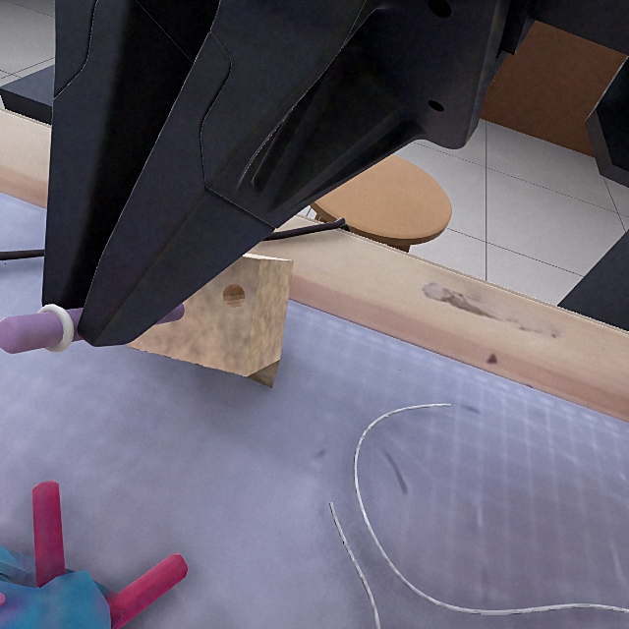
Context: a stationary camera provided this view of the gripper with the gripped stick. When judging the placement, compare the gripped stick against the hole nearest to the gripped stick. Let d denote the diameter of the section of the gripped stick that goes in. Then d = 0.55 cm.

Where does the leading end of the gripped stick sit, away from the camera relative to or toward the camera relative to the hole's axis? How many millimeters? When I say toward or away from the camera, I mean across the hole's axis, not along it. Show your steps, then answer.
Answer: Leading end at (176, 308), hole at (233, 296)
Gap along the axis ≈ 26.2 mm
Pushed straight in, it lands at (230, 301)
Its miss has a component of 3.6 px away from the camera
Scale that way ≈ 3.07 px/mm
Offset = 3.6 / 3.07 = 1.2 mm
So: Away, 1.2 mm

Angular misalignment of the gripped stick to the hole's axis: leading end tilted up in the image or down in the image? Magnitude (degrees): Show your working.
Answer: Leading end at (176, 308)
30 mm back along its center line: (64, 326)
If it were straight, that would be at (68, 323)
The difference has a component of 3.0 px down in the image
At about 5.98 px/mm, that's 3.0 / 5.98 = 0.5 mm
Its rear end leans asin(0.5 / 30) = 1° that way, so its leading end points up in the image
So: Up, 1°

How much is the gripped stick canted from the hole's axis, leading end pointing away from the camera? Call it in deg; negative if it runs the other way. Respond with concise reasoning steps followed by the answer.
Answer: If it were straight, the gripped stick would be seen about 36° from end-on
It's seen about 37° from end-on
Its rear end leans 37 - 36 = 1° away from the camera, so its leading end points toward the camera
So: -1
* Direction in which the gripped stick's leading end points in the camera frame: [0.33, -0.12, 0.94]
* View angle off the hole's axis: 28°
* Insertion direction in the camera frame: [0.30, -0.10, 0.95]
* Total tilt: 2°
